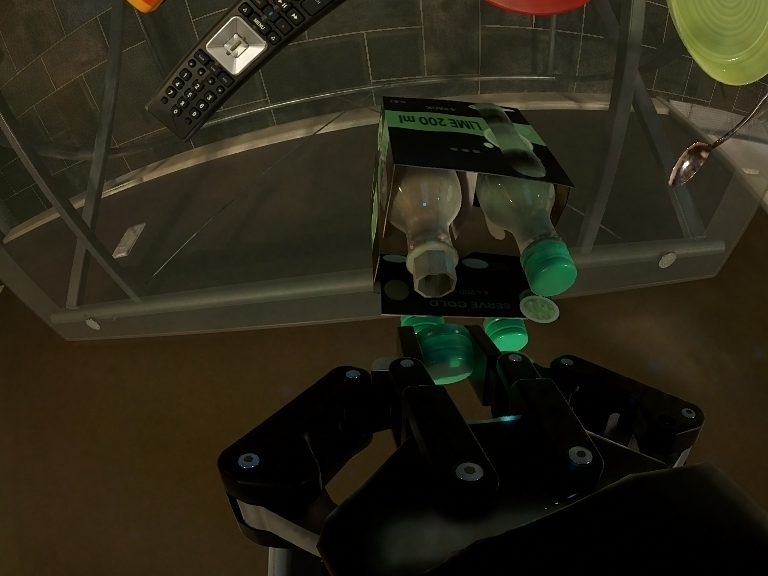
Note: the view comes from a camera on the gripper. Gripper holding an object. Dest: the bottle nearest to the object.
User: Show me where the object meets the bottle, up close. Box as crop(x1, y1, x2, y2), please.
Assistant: crop(350, 240, 500, 390)
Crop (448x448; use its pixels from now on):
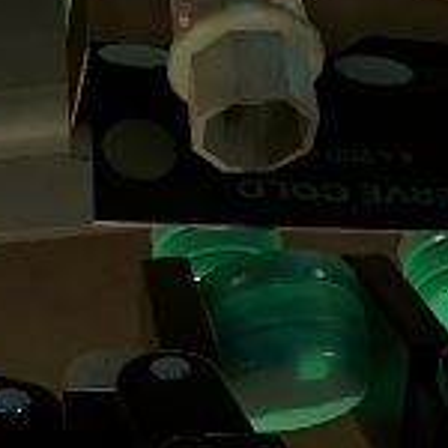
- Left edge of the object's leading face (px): (184, 306)
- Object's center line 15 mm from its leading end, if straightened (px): (283, 386)
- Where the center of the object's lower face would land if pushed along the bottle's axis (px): (252, 151)
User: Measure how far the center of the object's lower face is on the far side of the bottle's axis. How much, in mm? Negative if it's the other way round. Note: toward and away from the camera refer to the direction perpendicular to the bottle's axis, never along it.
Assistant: 4
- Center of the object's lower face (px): (271, 294)
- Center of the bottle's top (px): (255, 134)
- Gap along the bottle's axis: 27 mm
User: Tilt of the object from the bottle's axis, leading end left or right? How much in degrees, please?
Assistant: 0 deg
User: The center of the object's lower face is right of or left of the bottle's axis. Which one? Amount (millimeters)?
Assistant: Left, 1 mm
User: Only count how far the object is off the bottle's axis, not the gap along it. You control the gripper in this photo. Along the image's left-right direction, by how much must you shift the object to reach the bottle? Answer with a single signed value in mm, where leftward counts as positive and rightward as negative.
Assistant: -1 mm
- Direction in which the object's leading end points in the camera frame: [-0.03, -0.79, 0.62]
